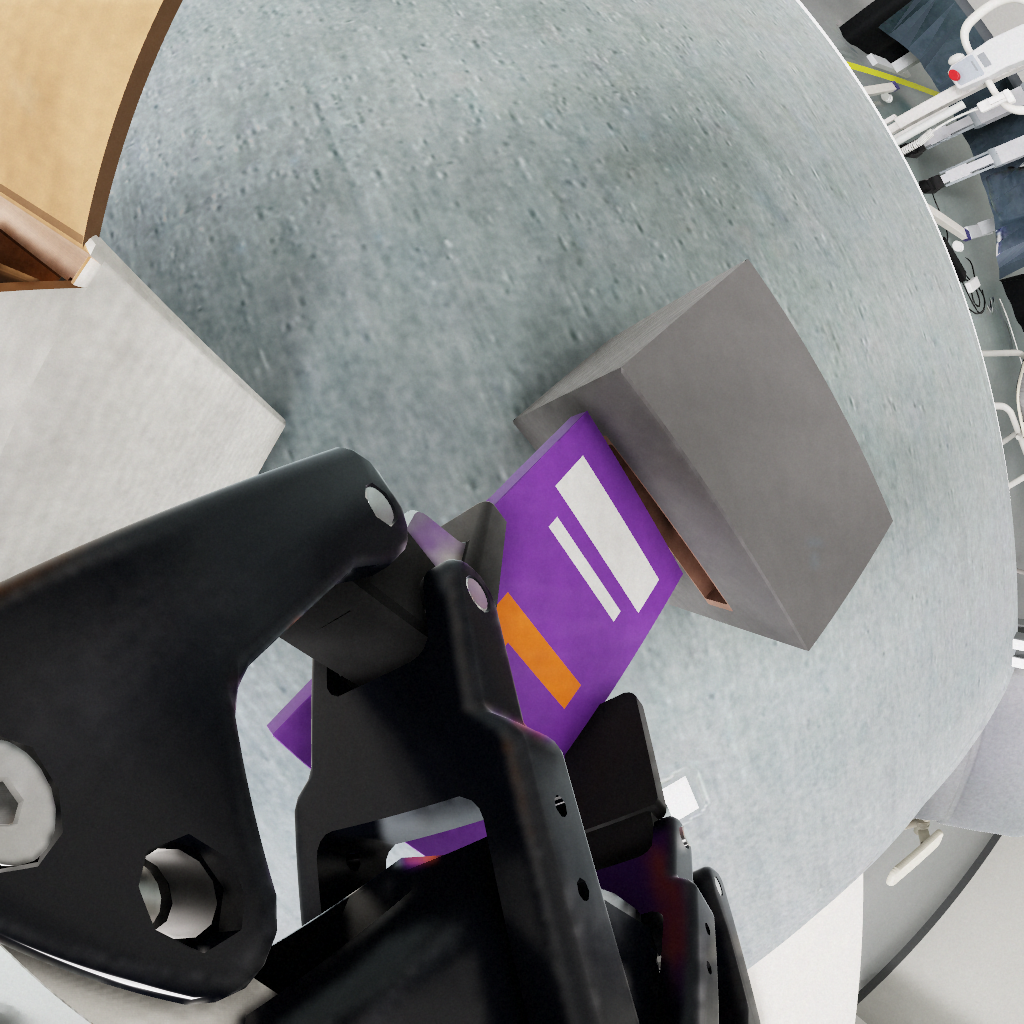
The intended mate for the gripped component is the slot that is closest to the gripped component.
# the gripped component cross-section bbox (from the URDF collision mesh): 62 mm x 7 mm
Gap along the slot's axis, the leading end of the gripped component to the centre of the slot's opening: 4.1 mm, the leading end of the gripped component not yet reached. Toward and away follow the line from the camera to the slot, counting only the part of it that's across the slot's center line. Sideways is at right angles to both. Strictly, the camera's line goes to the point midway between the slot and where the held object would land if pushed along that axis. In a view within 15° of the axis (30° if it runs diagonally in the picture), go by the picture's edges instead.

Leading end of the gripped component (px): [631, 499]
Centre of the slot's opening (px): [664, 529]
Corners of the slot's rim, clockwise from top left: [593, 448], [611, 444], [727, 604], [705, 598]
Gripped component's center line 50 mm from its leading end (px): [540, 621]
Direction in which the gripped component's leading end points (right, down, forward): [0.58, -0.62, 0.53]
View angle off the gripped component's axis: 49°
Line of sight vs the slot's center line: 69°
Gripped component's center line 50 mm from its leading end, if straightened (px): [512, 616]
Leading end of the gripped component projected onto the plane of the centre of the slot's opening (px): [640, 490]

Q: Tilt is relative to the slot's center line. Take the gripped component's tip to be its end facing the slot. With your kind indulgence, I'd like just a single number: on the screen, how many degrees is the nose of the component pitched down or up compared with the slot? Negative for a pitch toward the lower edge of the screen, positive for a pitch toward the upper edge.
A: +7°

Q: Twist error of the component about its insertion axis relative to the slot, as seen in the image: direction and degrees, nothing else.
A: clockwise 7°

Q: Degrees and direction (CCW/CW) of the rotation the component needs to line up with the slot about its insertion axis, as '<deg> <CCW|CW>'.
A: 7 CCW

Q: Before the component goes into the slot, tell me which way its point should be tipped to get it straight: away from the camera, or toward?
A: Toward

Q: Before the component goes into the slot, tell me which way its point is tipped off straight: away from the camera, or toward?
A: Away

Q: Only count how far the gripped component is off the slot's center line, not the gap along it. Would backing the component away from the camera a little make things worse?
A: No

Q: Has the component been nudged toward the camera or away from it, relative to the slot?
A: Toward it
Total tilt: 22°
